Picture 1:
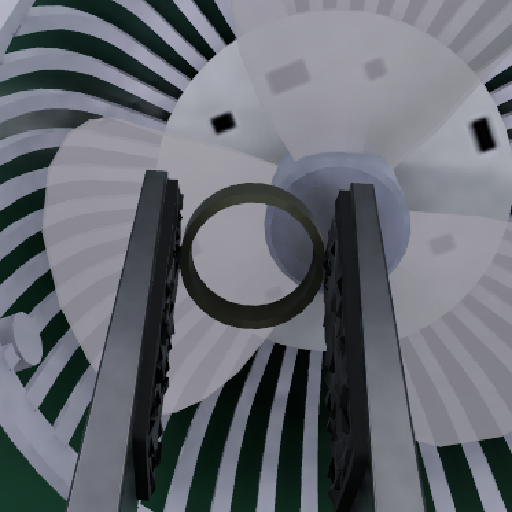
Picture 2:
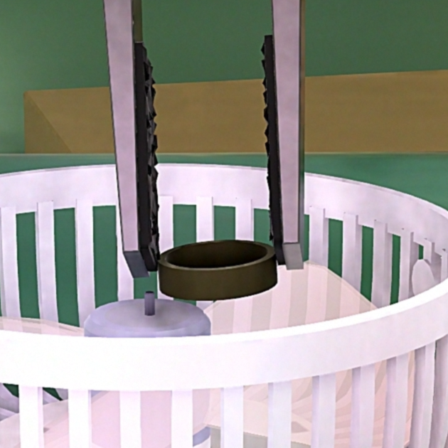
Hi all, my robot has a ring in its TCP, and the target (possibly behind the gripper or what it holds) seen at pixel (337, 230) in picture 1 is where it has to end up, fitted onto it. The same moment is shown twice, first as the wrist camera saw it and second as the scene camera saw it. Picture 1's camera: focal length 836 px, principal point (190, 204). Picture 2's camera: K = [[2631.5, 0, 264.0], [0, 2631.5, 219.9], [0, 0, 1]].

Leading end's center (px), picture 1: (252, 249)
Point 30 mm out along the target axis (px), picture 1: (343, 283)
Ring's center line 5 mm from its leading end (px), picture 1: (252, 258)
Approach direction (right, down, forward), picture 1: [0.13, -0.28, 0.95]
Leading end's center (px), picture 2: (218, 284)
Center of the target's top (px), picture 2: (147, 314)
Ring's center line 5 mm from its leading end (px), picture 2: (217, 264)
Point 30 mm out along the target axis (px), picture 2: (145, 193)
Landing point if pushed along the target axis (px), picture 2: (218, 311)
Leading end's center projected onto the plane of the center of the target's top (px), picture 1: (254, 239)
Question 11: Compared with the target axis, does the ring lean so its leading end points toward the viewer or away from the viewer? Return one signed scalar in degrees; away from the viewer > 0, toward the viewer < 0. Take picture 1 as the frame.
-1.3
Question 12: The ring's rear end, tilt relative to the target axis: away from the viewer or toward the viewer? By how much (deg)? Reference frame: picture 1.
Away, 1.3°
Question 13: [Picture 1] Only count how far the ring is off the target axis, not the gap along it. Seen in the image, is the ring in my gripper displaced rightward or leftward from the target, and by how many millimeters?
Leftward, 17.2 mm
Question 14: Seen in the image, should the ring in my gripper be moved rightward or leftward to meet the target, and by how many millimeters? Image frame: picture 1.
Rightward, 17.2 mm
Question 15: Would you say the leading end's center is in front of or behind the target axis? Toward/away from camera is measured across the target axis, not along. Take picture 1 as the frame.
Behind
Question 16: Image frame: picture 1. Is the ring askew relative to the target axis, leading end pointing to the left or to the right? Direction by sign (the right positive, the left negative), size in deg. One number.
-3.7
